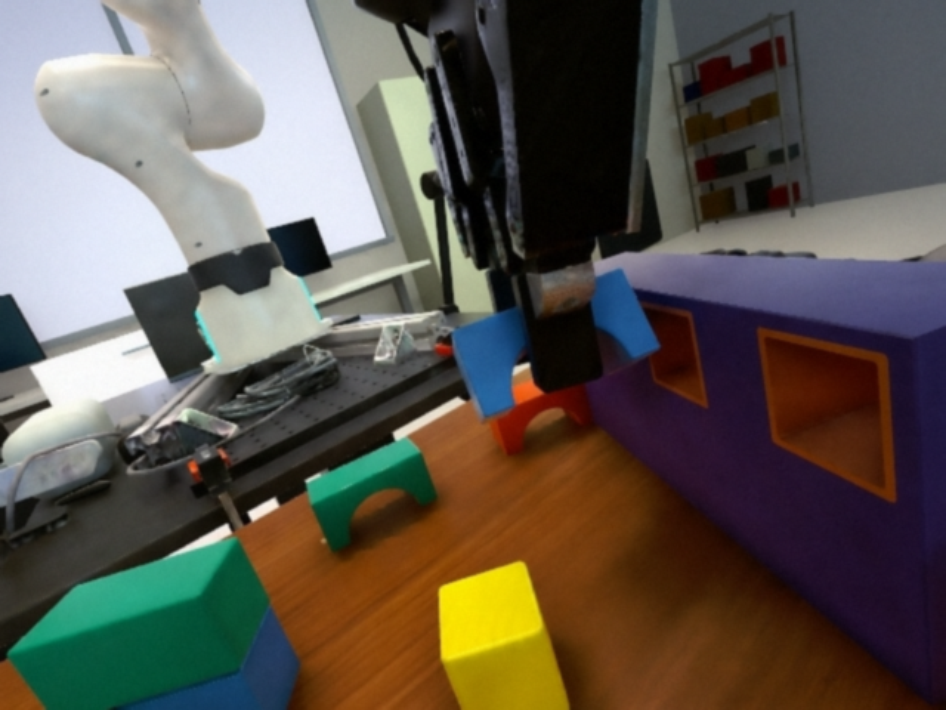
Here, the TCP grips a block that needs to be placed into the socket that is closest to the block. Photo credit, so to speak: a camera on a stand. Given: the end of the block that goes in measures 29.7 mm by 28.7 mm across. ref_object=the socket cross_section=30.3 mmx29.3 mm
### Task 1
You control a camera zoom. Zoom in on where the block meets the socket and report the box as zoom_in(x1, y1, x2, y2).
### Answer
zoom_in(410, 150, 760, 500)
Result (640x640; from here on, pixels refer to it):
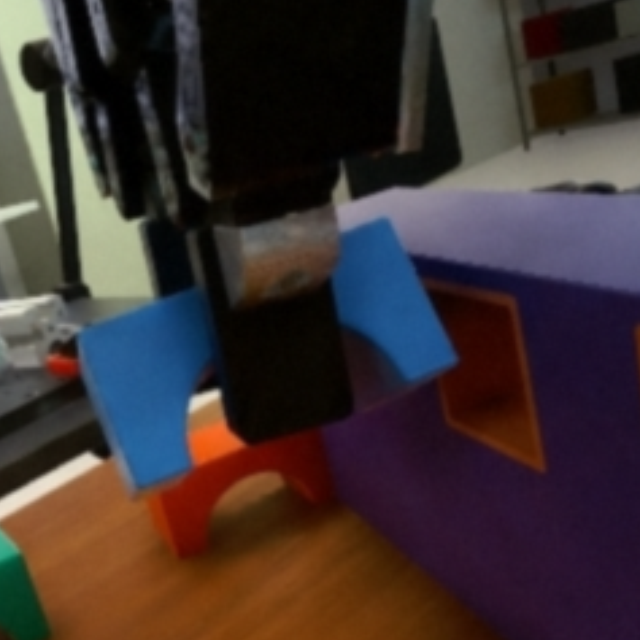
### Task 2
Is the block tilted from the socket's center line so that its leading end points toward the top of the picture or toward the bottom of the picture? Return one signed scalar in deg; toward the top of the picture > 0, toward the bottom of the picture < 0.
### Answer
1.5
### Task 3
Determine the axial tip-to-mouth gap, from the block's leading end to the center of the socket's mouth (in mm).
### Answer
12 mm
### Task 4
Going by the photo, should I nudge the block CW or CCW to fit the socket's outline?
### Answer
Nudge it 27.3° CW.
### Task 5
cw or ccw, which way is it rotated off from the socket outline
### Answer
ccw
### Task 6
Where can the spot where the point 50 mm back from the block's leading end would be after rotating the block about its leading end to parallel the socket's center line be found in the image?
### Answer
(153, 396)
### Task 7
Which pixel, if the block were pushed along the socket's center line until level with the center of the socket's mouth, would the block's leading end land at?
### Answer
(456, 290)
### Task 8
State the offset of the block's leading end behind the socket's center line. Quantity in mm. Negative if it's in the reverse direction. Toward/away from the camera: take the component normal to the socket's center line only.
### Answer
-4
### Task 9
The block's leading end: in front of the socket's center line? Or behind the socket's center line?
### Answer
in front
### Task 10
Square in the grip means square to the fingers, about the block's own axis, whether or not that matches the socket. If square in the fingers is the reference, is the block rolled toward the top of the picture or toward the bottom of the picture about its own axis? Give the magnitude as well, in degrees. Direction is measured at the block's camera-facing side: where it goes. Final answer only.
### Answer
up, 25.7°
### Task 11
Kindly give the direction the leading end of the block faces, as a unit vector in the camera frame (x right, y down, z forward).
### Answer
[0.93, -0.35, 0.10]
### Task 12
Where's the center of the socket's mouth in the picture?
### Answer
(476, 368)
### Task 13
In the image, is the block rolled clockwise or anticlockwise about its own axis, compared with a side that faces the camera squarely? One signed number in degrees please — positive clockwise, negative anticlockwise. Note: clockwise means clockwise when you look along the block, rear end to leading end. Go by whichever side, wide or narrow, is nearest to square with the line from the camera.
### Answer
-8.9
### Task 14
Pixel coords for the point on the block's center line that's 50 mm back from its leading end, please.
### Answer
(155, 402)
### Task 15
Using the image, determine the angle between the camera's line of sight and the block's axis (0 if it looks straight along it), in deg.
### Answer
66.1°
